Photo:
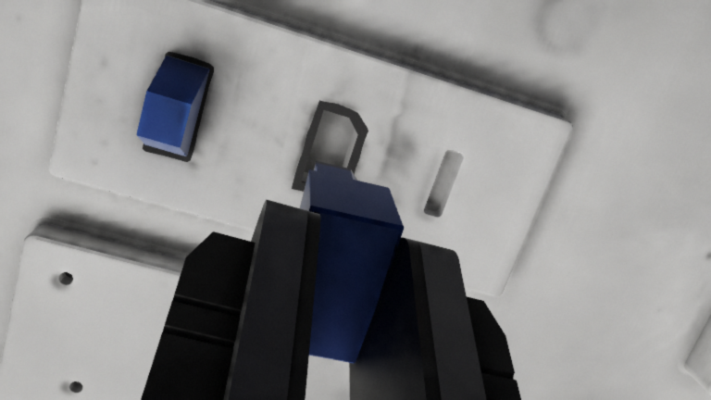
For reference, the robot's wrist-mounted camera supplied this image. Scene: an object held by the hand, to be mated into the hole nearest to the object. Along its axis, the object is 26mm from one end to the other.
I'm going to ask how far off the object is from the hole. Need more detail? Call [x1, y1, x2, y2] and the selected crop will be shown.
[130, 30, 460, 360]
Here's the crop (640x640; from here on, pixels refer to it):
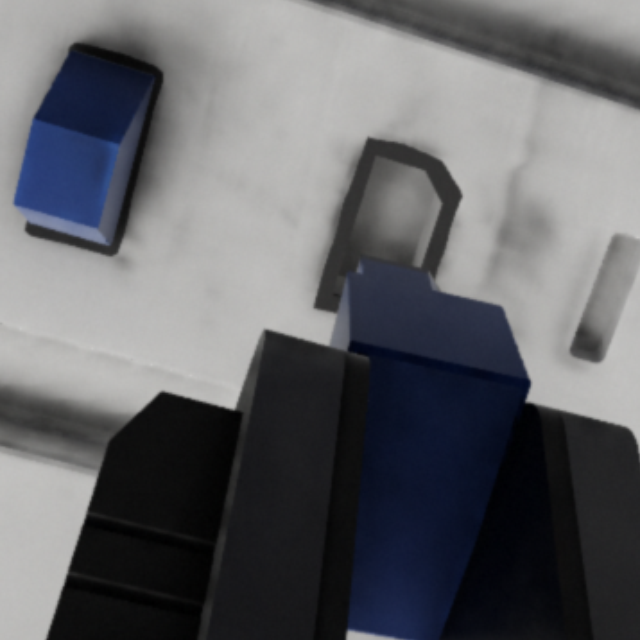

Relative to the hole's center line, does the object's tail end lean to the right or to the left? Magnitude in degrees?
0 degrees

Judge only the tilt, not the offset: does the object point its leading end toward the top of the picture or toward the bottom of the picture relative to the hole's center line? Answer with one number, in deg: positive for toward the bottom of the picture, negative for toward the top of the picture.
-2

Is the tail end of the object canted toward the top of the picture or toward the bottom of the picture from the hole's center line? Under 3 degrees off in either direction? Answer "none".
none

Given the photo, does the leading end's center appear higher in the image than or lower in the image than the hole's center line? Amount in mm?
higher, 1.7 mm

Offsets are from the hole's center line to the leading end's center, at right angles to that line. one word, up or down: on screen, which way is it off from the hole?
up

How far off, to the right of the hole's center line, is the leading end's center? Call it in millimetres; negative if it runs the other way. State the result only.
-2.4

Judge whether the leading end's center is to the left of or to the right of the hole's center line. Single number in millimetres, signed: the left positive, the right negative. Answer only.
2.4
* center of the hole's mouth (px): (391, 237)
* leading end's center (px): (387, 361)
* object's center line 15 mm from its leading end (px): (394, 437)
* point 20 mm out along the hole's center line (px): (398, 282)

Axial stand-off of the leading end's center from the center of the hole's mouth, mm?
Unclear from nearly end-on: probably 46 to 63 mm. A side view would help.
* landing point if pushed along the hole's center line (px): (371, 224)
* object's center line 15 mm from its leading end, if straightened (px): (395, 429)
